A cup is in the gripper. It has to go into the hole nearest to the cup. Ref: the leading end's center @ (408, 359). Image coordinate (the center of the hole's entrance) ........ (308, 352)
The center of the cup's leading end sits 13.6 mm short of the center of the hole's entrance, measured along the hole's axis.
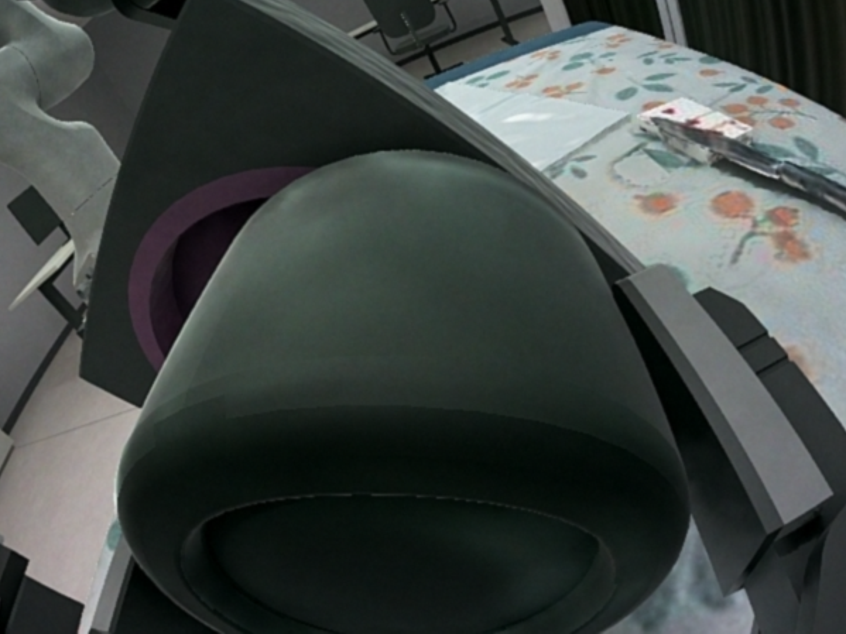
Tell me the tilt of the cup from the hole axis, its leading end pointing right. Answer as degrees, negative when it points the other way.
4
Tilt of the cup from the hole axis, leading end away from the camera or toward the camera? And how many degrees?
Away, 11°
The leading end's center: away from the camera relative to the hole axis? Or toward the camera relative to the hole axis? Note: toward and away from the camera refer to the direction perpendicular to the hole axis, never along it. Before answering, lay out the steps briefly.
Leading end at (408, 359), hole at (308, 352)
Gap along the axis ≈ 13.6 mm
Pushed straight in, it lands at (407, 312)
Its miss has a component of 48.6 px toward the camera
Scale that way ≈ 3.27 px/mm
Offset = 48.6 / 3.27 = 14.9 mm
Answer: Toward
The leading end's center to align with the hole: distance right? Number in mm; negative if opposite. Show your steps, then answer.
Leading end at (408, 359), hole at (308, 352)
Gap along the axis ≈ 13.6 mm
Pushed straight in, it lands at (407, 312)
Its miss has a component of 94.4 px right
Scale that way ≈ 4.52 px/mm
Offset = 94.4 / 4.52 = 20.9 mm
Answer: -20.9
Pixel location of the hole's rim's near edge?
(310, 196)
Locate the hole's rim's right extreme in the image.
(475, 366)
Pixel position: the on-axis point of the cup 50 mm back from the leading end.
(396, 619)
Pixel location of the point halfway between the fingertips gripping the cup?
(394, 412)
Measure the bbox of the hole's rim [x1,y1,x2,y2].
[149, 195, 480, 444]
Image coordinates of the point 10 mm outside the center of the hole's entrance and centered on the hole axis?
(302, 384)
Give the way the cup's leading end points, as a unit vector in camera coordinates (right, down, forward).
[0.05, -0.46, 0.89]
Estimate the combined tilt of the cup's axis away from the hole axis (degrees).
12°
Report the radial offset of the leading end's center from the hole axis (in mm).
25.6 mm
